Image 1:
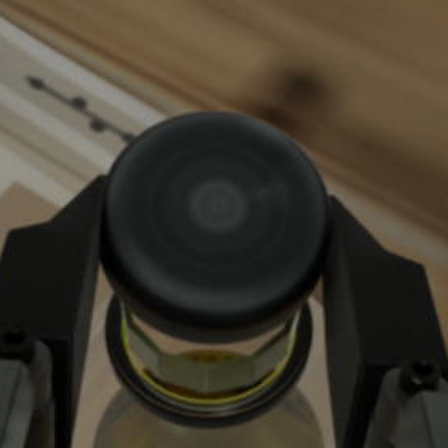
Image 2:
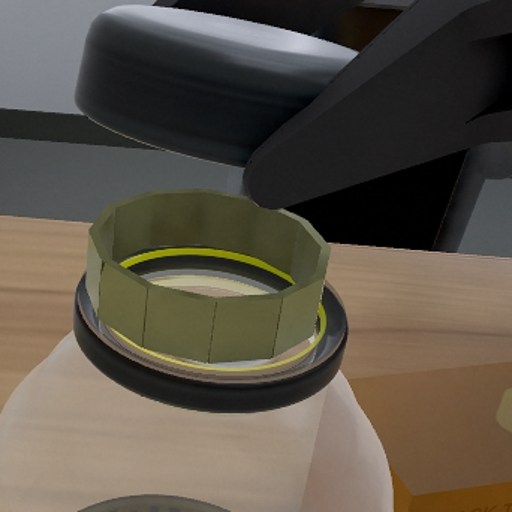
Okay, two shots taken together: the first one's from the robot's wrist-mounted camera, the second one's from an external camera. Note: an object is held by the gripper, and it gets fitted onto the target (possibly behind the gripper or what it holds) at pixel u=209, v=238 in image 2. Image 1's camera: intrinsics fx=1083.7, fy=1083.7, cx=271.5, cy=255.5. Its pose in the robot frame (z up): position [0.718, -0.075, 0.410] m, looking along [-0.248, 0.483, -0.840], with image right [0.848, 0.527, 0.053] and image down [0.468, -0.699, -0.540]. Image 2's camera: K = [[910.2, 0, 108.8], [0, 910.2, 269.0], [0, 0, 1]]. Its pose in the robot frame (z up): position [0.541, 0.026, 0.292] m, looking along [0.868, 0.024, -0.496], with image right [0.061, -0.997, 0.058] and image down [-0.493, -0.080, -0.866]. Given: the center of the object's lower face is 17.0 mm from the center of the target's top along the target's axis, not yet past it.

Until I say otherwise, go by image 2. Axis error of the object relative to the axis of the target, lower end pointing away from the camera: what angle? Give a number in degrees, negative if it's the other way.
-9
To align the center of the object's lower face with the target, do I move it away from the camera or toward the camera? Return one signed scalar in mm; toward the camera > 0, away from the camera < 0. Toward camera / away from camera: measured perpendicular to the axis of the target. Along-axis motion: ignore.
-0.1
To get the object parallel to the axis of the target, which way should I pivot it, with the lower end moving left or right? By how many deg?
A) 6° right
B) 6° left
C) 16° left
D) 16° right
A
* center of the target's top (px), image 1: (211, 288)
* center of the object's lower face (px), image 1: (212, 237)
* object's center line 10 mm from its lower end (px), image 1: (216, 214)
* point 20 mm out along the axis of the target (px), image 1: (212, 229)
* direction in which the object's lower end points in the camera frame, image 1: [-0.11, 0.38, 0.92]
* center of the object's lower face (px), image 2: (220, 129)
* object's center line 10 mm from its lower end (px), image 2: (237, 56)
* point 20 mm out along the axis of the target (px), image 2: (226, 108)
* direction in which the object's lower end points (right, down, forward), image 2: [-0.18, 0.91, 0.36]
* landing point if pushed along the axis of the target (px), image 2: (206, 238)
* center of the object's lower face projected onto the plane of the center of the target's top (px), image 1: (212, 286)
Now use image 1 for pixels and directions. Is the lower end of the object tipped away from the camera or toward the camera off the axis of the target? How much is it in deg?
away, 10°
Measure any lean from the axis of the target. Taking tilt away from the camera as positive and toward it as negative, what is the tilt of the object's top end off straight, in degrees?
-10°
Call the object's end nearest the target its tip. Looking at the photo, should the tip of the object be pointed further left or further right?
It should be pointed further right.
